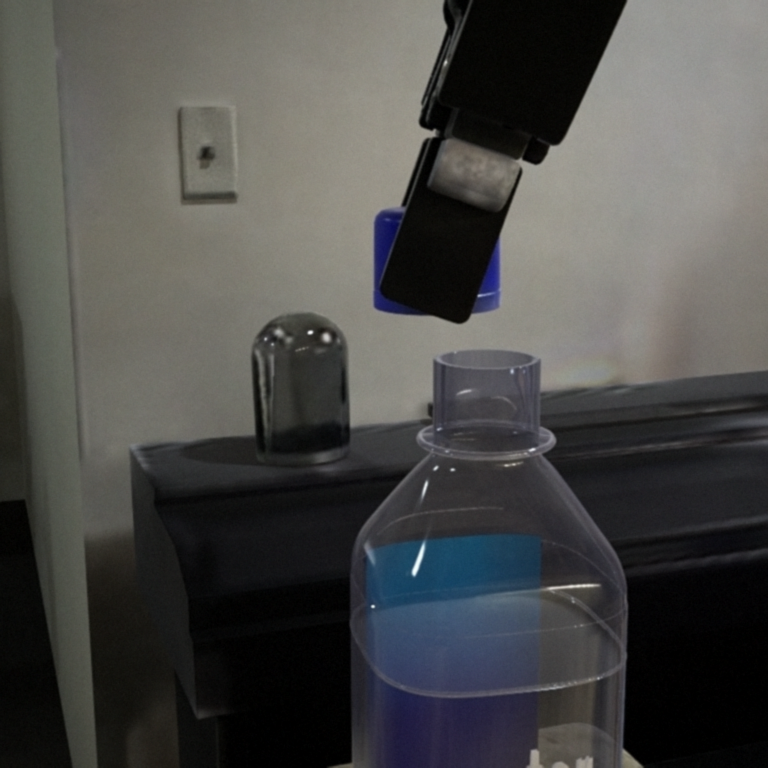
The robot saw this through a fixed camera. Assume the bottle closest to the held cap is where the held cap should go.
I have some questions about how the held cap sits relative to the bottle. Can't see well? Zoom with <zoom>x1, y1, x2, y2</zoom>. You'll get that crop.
<zoom>240, 190, 550, 500</zoom>
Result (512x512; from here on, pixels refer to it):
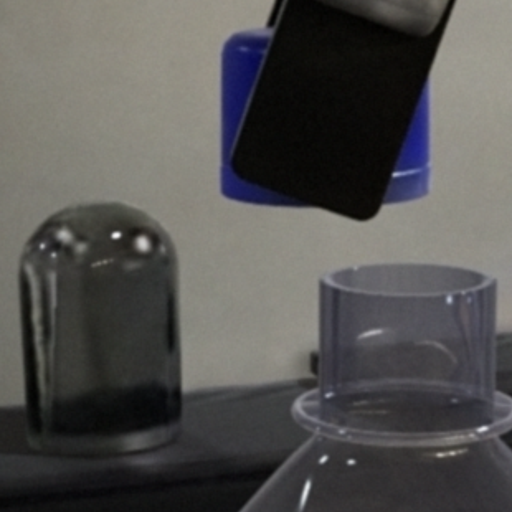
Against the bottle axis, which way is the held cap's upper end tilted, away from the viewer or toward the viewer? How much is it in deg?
0 degrees
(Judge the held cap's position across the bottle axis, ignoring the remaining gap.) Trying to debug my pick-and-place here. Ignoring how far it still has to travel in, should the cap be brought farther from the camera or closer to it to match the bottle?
Closer
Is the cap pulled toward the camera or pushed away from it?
pushed
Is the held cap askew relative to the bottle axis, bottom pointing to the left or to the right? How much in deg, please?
0 degrees
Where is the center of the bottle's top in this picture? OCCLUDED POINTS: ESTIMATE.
(407, 278)
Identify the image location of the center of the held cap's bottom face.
(325, 192)
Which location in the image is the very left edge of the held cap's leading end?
(220, 192)
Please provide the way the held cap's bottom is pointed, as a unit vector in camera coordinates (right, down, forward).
[0.01, 0.98, 0.20]
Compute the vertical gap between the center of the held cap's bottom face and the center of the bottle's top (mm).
10.7 mm
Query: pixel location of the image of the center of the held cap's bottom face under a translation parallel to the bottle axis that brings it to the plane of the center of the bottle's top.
(325, 264)
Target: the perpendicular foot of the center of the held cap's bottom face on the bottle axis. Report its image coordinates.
(408, 204)
